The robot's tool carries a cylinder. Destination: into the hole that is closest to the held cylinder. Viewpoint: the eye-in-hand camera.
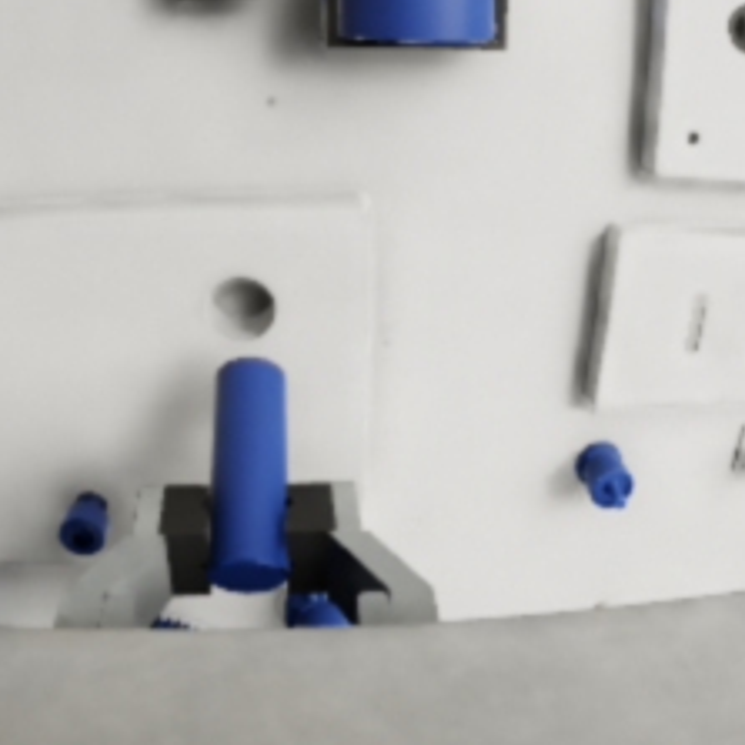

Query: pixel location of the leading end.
(250, 377)

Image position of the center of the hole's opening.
(240, 310)

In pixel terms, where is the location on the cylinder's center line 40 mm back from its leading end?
(248, 534)

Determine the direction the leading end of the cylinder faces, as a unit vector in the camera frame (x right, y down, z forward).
[0.03, -0.79, 0.61]

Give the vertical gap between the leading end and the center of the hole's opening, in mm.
16.8 mm

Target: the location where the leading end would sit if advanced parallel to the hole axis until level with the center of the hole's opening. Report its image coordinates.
(252, 345)

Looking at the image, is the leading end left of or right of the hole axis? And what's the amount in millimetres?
Right, 3.5 mm

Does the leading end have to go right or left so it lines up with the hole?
Left

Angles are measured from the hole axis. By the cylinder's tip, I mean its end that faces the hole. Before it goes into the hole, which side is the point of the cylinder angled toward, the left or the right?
It's angled toward the left.

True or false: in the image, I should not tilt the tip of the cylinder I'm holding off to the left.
True

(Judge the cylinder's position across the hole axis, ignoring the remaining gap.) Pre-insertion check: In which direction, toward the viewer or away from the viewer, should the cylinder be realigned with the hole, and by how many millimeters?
Toward the viewer, 9.2 mm

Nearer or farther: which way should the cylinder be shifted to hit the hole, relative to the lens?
Nearer

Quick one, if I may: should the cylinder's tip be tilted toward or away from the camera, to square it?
Away
